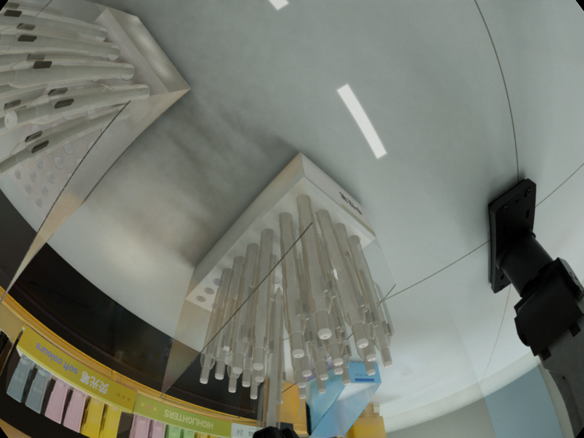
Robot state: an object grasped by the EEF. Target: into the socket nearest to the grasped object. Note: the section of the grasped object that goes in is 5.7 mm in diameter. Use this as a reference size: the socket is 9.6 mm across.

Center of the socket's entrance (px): [274, 280]
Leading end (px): [279, 287]
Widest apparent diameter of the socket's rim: 11 px
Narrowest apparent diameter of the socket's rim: 7 px
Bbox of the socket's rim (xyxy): [268, 276, 280, 283]
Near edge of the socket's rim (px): [274, 276]
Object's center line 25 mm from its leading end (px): [277, 310]
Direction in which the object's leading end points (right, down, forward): [0.01, -0.47, 0.88]
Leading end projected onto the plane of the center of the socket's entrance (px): [279, 276]
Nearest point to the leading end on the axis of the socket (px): [274, 290]

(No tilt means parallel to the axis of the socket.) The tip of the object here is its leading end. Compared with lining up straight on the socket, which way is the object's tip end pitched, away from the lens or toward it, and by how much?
Away from the lens, 7°

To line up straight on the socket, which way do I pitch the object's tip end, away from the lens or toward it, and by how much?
Toward the lens, 7°

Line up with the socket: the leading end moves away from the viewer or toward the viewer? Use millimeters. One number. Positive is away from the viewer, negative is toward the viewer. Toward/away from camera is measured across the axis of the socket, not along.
+4.4

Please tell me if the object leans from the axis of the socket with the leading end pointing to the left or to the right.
Right

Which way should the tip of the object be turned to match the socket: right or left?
Left
